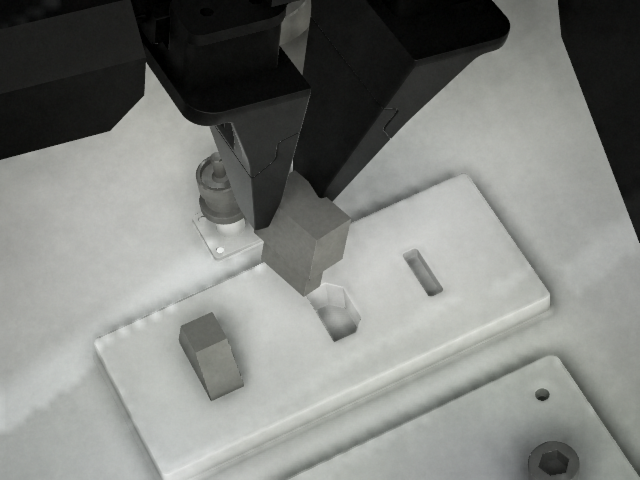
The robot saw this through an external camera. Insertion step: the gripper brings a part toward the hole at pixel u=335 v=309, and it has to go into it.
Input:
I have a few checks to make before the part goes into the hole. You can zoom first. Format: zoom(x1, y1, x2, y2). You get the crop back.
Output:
zoom(190, 140, 490, 440)
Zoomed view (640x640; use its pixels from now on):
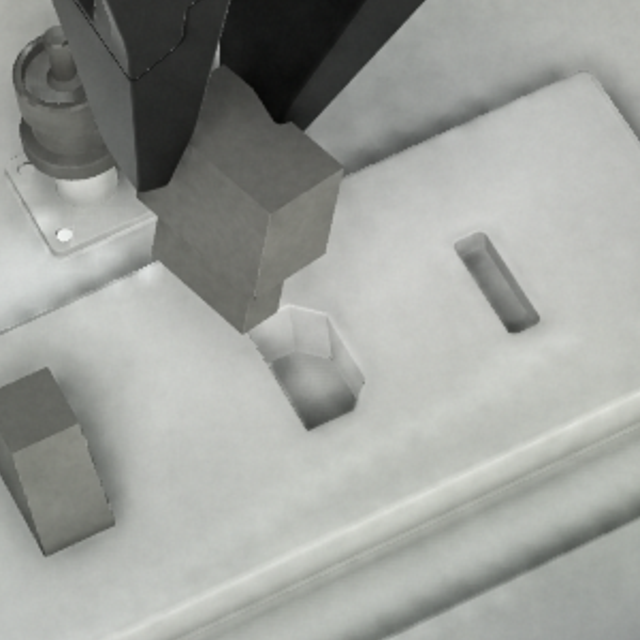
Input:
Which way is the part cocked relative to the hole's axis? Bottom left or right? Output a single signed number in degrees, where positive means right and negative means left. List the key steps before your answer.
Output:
Bottom at [220, 278]
20 mm back along its center line: [240, 170]
If it were straight, that would be at [203, 183]
The difference has a component of 38.2 px right
At about 8.34 px/mm, that's 38.2 / 8.34 = 4.6 mm
Its top leans asin(4.6 / 20) = 13° that way, so its bottom points left
=> -13
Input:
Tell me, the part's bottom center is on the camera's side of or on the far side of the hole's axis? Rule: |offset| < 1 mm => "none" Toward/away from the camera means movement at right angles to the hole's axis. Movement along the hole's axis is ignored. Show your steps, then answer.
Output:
Bottom at [220, 278], hole at [310, 360]
Gap along the axis ≈ 27.8 mm
Pushed straight in, it lands at [241, 402]
Its miss has a component of 30.1 px towards the camera
Scale that way ≈ 6.47 px/mm
Offset = 30.1 / 6.47 = 4.7 mm
=> Camera's side
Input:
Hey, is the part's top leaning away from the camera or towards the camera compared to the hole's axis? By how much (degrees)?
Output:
Away, 4°
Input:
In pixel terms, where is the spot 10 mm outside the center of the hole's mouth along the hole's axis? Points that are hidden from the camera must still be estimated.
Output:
[304, 316]
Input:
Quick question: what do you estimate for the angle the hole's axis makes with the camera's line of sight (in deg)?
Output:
34°
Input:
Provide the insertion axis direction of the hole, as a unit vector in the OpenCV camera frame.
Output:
[0.09, 0.58, 0.81]
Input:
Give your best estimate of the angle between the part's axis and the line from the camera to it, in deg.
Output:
41°
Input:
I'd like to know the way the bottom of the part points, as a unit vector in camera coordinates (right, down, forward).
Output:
[-0.13, 0.66, 0.74]
